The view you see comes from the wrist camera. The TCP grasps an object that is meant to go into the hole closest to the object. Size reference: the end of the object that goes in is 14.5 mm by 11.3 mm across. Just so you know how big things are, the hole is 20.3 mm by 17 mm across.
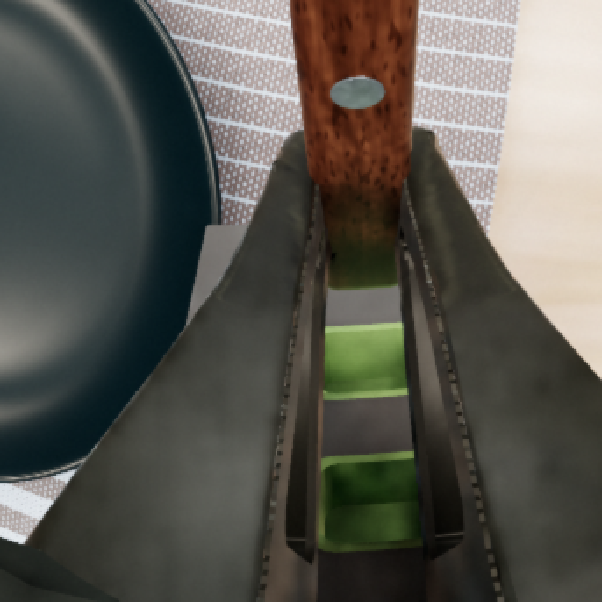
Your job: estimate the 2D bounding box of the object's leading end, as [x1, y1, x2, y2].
[323, 239, 402, 292]

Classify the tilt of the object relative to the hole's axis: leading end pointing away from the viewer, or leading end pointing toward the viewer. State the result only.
away

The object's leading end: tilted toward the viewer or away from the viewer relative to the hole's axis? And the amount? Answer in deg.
away, 27 deg

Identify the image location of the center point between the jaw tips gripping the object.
(359, 155)

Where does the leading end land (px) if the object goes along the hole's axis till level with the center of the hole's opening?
(366, 353)

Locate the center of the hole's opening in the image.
(367, 359)

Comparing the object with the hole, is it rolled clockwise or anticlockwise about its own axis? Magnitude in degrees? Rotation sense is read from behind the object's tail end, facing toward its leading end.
clockwise, 1 deg

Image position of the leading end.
(362, 265)

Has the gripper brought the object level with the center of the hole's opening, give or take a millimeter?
no

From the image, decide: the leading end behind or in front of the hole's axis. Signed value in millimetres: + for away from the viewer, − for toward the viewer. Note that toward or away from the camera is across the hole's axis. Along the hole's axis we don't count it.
1.8

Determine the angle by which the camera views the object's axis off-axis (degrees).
21 deg

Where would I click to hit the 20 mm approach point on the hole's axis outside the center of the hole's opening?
(364, 292)

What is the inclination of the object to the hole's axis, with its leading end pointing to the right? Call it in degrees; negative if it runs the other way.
0

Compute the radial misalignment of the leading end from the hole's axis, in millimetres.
1.8 mm
